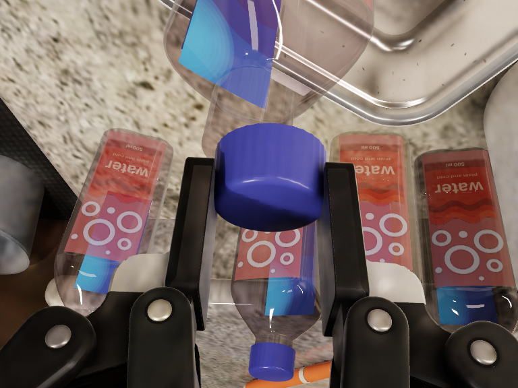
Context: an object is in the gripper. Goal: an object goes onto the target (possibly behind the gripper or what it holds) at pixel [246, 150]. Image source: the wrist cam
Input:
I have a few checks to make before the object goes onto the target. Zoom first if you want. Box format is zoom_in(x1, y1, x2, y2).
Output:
zoom_in(150, 30, 390, 270)
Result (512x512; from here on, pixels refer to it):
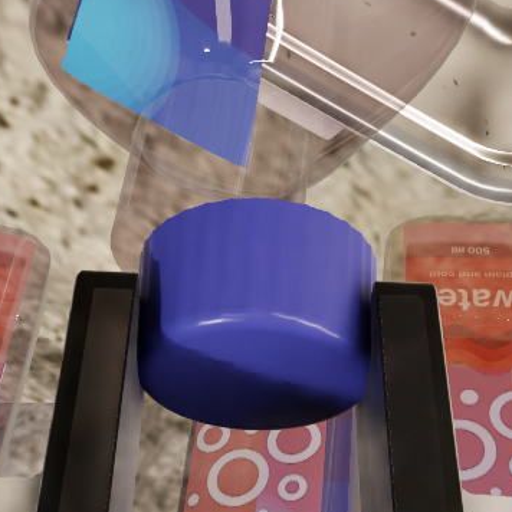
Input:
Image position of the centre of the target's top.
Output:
(205, 255)
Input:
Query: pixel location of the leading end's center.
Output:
(257, 270)
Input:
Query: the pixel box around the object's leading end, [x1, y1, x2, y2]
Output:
[139, 197, 376, 330]
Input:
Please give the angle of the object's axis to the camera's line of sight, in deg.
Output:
56.5
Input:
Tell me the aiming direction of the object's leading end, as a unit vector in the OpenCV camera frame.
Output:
[0.04, -0.87, 0.49]
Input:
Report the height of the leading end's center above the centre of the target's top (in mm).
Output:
3.1
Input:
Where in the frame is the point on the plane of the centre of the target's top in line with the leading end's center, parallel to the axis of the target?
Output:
(259, 251)
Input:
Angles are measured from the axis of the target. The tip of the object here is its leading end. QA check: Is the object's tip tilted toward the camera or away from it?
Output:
The tip is tilted 6.0° toward the camera.
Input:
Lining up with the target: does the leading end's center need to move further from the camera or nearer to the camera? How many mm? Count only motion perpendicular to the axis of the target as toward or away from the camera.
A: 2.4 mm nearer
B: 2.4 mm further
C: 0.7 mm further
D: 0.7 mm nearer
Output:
B
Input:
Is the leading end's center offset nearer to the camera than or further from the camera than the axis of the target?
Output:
nearer
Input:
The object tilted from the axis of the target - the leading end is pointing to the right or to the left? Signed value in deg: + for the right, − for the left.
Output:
-4.4
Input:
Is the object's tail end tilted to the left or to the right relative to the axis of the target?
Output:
right
